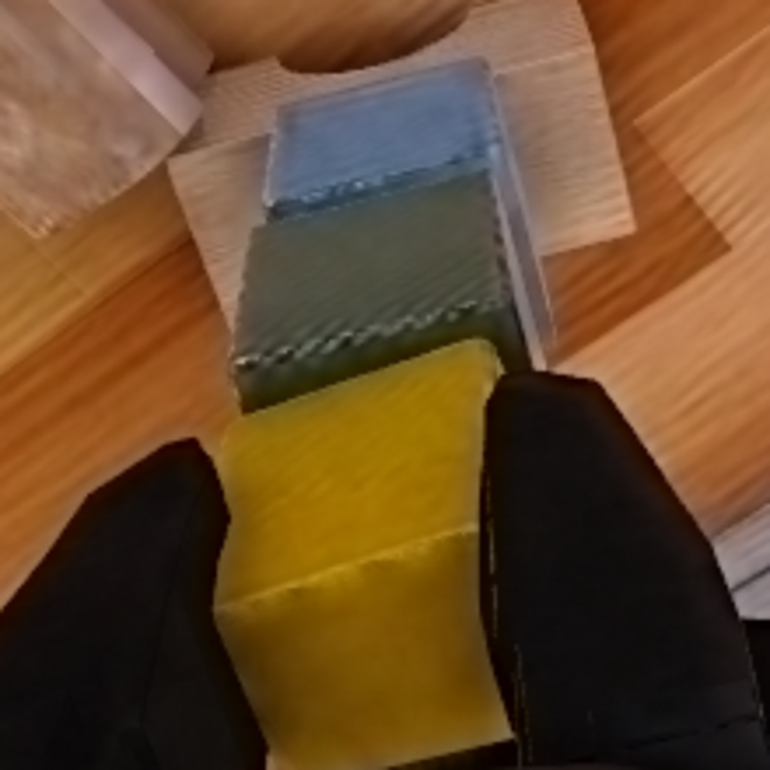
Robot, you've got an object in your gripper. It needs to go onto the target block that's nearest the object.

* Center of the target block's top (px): [407, 447]
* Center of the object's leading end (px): [408, 483]
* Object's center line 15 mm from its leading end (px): [406, 583]
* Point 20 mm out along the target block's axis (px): [411, 581]
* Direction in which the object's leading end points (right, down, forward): [-0.07, -0.42, 0.91]
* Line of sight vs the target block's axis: 36.9 degrees
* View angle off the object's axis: 37.6 degrees
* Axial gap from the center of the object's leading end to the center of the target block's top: 0.0012 m
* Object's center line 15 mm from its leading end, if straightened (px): [410, 584]
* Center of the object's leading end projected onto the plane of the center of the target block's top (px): [407, 476]
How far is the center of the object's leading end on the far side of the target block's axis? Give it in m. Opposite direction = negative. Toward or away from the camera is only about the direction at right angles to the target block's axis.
+0.0037
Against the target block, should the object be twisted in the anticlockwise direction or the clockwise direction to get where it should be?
clockwise
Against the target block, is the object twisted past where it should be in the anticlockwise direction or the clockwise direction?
anticlockwise
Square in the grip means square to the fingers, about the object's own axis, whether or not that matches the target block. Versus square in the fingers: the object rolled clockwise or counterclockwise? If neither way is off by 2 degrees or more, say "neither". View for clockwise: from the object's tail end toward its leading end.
Counterclockwise
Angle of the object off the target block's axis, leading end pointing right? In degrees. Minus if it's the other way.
+1.5
